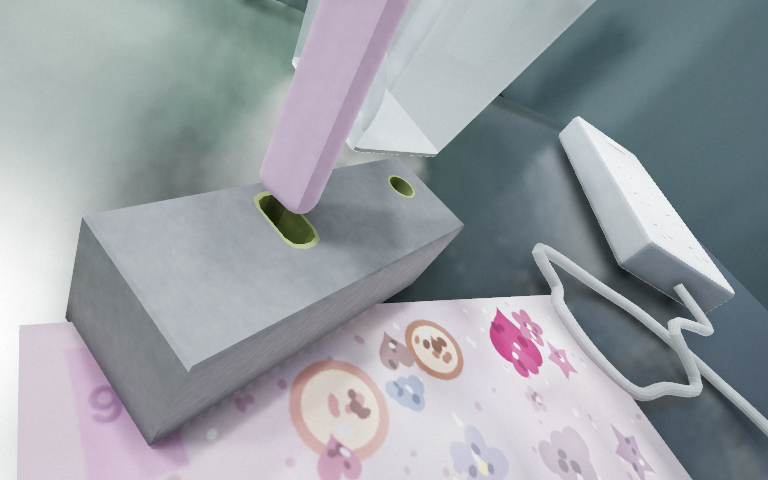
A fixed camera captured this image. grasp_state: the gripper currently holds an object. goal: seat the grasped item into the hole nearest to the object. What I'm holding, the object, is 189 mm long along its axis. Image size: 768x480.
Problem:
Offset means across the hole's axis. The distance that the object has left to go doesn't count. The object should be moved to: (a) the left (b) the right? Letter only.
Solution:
b
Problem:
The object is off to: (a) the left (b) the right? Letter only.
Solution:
a
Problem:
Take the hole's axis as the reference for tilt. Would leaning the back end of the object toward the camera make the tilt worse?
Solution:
No
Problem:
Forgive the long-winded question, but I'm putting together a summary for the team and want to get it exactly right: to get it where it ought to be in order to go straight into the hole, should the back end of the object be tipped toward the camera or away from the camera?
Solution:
Toward
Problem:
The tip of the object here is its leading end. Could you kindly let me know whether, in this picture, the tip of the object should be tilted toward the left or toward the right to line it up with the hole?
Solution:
The tip should be tilted toward the left.
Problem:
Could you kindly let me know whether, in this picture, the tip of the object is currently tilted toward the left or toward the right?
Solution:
The tip is tilted toward the right.
